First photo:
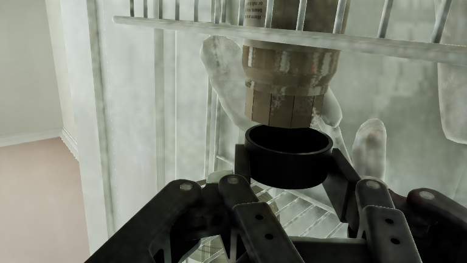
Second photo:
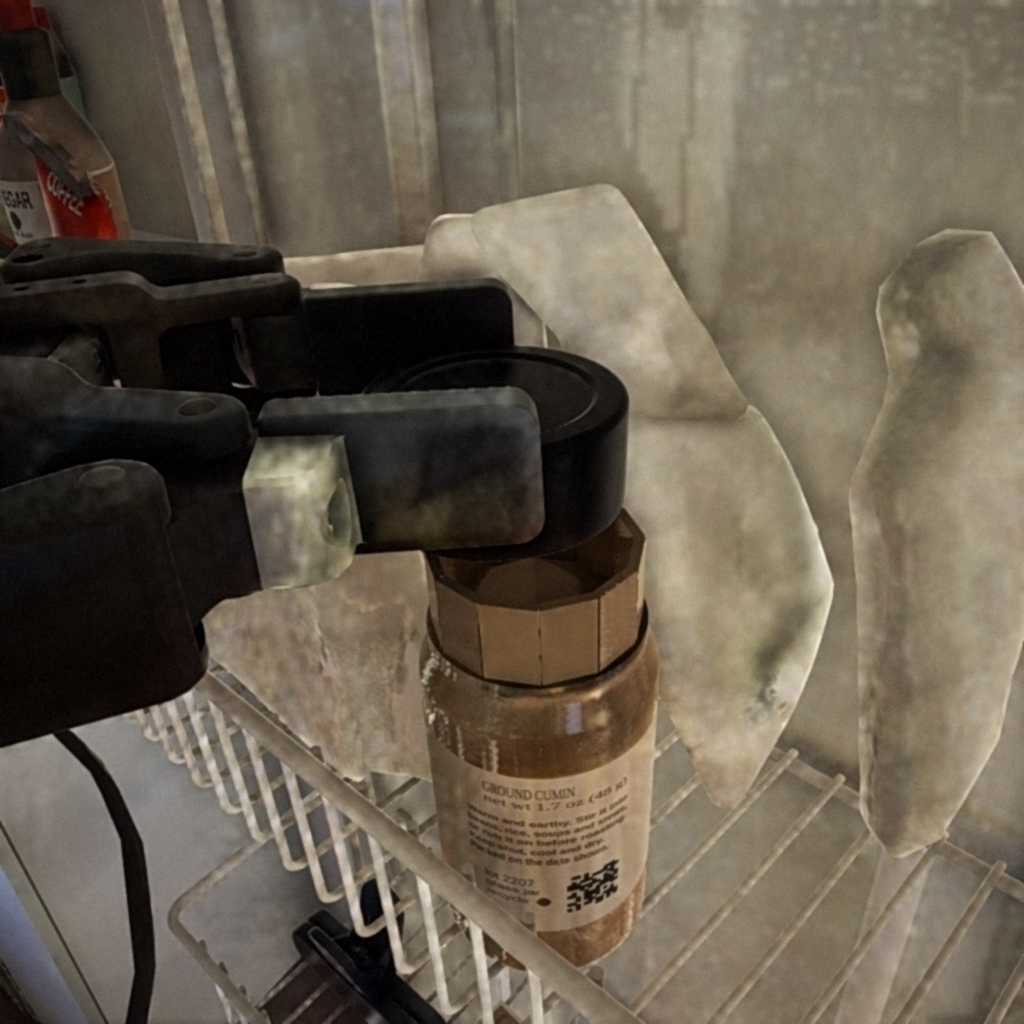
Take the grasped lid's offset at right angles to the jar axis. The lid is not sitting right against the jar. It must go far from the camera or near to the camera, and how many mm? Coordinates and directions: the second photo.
Near to the camera, by 3 mm.

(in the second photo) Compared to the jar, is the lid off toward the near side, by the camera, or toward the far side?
Toward the far side, 3 mm.

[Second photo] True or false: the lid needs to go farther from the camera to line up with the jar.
False

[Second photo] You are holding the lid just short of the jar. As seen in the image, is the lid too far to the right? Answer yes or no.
No

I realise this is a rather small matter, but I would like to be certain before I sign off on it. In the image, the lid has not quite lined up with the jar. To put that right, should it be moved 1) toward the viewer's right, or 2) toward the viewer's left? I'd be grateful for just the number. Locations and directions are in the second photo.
1

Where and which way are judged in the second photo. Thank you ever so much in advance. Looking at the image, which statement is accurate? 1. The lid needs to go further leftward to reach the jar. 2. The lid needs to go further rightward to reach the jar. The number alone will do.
2
